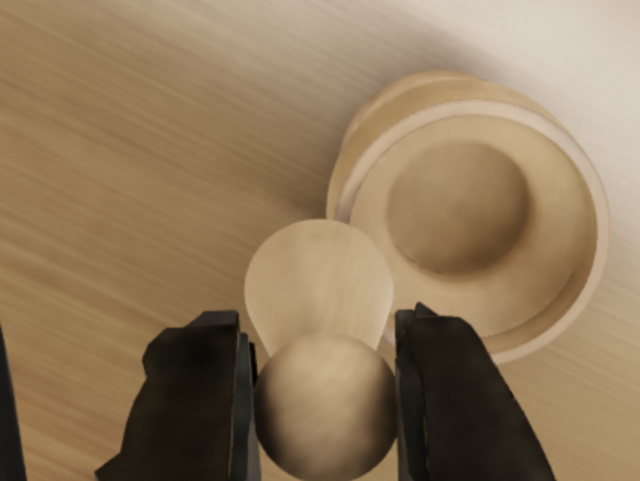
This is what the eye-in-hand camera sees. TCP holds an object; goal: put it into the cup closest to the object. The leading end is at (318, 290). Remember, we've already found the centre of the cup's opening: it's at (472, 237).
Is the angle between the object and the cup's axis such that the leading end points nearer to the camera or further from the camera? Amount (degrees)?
1° nearer
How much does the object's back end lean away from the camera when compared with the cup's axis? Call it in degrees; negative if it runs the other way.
+1
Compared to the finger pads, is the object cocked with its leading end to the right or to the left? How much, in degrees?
1° left
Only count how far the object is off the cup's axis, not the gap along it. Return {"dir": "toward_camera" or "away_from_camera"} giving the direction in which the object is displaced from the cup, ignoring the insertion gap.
{"dir": "away_from_camera"}
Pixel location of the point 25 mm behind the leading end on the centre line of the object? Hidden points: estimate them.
(322, 343)
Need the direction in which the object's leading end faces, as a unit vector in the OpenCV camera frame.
[-0.01, -0.23, 0.97]
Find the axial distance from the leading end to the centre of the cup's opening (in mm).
5.2
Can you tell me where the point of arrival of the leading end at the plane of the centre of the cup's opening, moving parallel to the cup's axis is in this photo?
(318, 281)
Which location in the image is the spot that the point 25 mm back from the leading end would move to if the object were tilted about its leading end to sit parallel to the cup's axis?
(321, 339)
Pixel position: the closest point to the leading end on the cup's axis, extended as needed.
(476, 245)
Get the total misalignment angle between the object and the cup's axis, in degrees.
1
